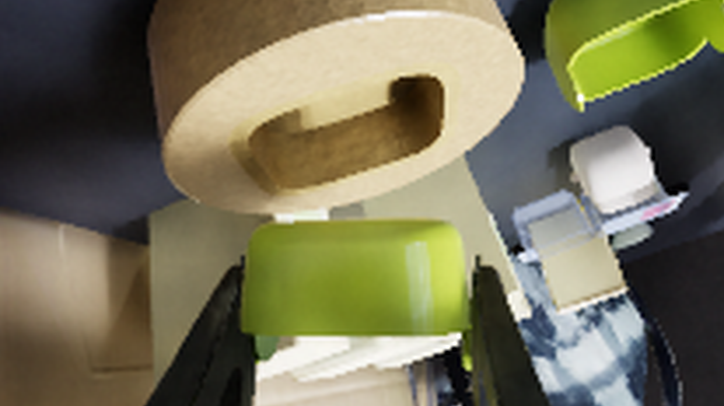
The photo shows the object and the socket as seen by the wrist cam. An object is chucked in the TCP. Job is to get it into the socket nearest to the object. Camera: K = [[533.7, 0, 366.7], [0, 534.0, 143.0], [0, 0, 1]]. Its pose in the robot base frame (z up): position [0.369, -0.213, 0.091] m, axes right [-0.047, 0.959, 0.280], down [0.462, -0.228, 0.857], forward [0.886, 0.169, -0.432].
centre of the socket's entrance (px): (353, 139)
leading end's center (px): (360, 219)
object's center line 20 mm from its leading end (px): (362, 312)
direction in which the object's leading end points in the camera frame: [-0.02, -0.98, 0.17]
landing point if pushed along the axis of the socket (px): (335, 136)
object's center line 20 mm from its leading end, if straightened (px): (386, 308)
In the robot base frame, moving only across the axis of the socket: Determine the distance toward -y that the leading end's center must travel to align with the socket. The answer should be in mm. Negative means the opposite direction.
-4.6
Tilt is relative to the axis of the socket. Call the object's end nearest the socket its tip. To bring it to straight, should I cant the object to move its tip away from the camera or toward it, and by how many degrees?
Tip away from the camera, 16°
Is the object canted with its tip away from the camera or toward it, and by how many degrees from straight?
Tip toward the camera, 16°
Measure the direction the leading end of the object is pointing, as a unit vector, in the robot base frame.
[-0.30, 0.23, -0.92]
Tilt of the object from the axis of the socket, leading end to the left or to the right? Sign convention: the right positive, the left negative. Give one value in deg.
16
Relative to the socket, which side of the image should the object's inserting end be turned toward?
Left
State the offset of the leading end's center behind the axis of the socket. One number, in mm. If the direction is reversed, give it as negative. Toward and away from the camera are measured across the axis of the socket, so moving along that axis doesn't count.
-4.2
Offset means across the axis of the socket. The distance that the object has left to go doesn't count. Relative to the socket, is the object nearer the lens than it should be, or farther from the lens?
Nearer
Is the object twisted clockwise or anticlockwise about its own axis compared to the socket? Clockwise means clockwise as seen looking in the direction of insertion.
anticlockwise
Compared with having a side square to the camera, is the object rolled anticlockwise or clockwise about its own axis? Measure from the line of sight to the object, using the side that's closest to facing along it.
anticlockwise
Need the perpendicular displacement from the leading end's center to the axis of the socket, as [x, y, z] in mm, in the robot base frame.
[3.6, 4.6, 0.0]
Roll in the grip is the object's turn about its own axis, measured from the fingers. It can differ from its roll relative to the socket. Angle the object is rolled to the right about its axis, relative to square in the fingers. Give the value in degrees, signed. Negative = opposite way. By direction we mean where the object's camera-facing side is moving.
-7
